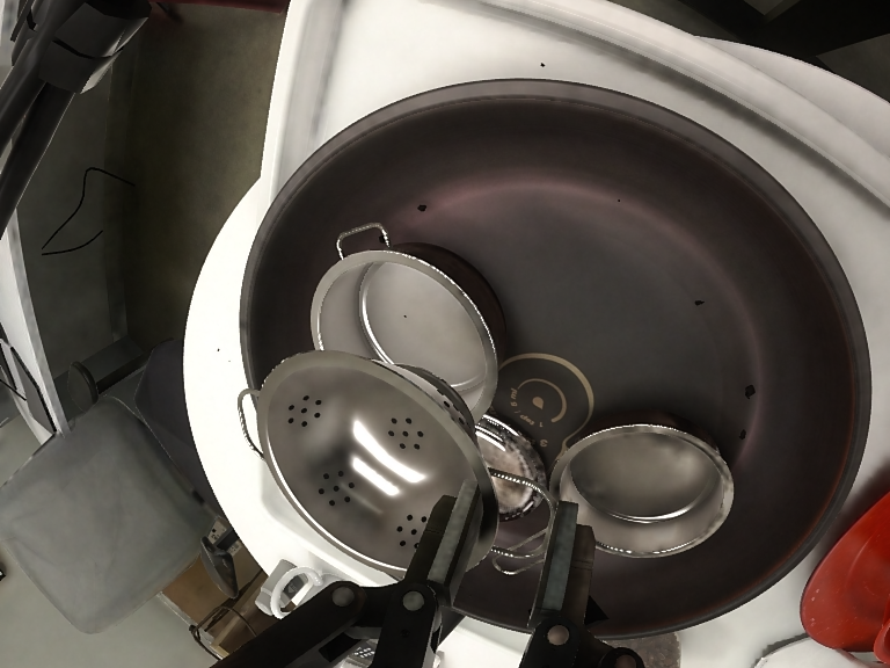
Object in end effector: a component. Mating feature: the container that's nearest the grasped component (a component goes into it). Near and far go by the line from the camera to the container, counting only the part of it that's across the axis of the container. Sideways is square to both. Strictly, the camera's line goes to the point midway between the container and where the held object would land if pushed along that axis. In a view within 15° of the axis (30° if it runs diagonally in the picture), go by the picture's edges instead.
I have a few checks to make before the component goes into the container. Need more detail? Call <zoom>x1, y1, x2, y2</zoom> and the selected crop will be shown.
<zoom>310, 170, 730, 590</zoom>
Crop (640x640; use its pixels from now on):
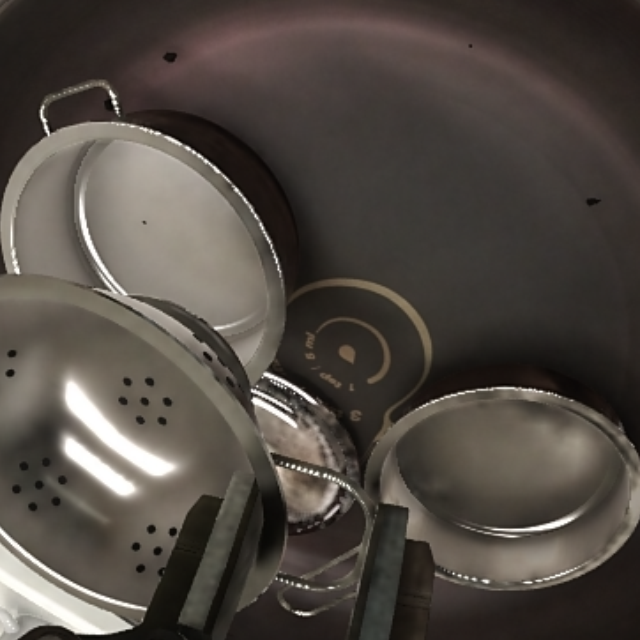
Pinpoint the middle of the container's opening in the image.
[128, 279]
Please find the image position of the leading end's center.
[156, 388]
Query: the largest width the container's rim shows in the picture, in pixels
293 px
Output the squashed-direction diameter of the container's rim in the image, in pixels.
219 px
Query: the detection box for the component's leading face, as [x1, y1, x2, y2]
[70, 293, 254, 470]
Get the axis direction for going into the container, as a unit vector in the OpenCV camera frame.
[0.40, -0.44, 0.81]
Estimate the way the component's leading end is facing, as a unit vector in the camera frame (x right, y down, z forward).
[0.40, -0.35, 0.85]
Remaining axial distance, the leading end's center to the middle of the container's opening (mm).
29 mm
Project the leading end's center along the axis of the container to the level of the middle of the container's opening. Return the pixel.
[199, 333]
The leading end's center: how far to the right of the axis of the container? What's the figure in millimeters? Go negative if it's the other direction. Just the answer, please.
27
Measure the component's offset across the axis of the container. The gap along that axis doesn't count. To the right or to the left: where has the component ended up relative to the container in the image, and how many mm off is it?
To the right, 27 mm
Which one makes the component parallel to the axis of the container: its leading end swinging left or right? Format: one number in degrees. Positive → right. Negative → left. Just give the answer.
-3
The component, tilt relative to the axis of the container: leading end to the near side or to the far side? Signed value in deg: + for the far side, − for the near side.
5
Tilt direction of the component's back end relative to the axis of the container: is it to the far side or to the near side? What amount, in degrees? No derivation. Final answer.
near side, 5 degrees
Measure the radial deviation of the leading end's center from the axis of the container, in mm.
27 mm
